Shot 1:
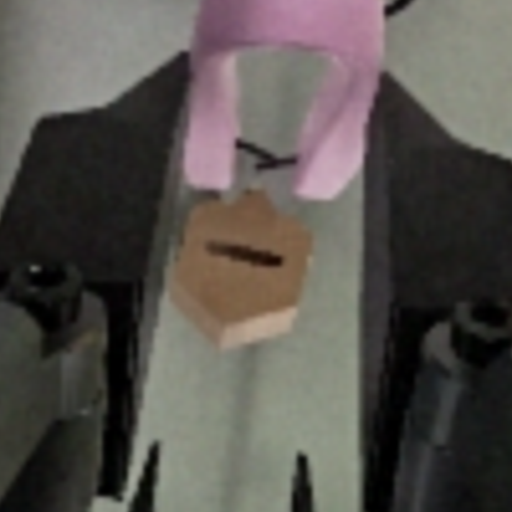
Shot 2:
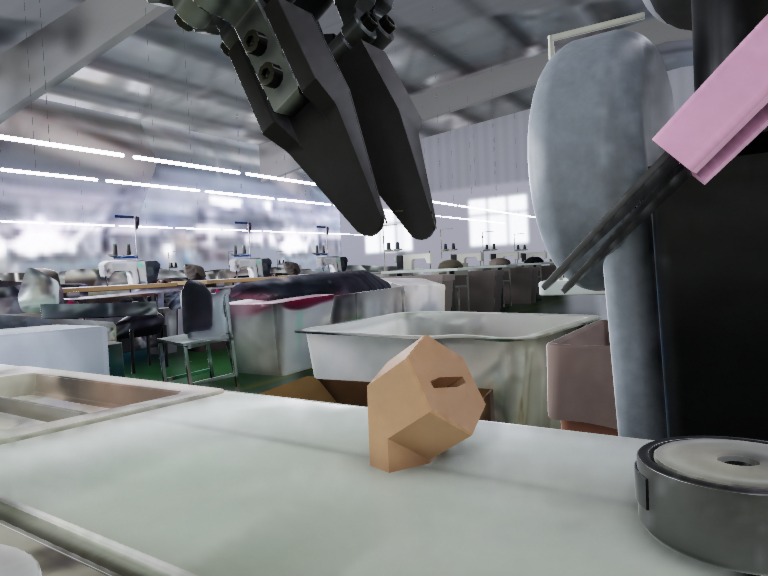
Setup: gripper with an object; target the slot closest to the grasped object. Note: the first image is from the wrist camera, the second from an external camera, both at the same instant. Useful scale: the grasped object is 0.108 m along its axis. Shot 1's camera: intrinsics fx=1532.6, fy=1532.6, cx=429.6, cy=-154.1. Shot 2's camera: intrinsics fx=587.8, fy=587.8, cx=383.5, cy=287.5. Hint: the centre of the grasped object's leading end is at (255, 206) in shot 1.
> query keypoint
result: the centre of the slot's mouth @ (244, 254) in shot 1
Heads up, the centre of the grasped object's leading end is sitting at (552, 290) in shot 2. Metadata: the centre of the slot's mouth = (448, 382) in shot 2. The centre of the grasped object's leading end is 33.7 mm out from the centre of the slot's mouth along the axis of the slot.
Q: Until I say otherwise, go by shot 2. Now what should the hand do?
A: Swing the object's rear end 11° down in the image and 3° towards the camera, pivoting on its leading end. Move the object 4 mm down in the image and 1 mm towards the camera. Then push it straight in.
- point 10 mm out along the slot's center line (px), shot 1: (249, 234)
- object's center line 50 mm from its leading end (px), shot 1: (271, 136)
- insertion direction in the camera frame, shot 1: [-0.18, 0.56, 0.81]
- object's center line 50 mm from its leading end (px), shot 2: (747, 95)
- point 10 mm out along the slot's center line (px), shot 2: (479, 361)
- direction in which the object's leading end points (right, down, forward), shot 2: [-0.58, 0.70, 0.42]
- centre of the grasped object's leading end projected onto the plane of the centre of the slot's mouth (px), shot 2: (440, 366)
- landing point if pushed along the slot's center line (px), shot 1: (240, 276)
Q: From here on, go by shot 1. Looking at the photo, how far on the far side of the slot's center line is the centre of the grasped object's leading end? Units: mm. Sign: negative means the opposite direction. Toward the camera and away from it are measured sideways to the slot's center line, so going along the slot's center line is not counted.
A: -4
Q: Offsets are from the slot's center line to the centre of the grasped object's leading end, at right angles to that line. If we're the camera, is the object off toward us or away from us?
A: toward us
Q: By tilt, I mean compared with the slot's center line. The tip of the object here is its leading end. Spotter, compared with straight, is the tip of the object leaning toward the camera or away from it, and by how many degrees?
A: Away from the camera, 11°
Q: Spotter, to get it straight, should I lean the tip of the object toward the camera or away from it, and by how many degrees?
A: Toward the camera, 11°
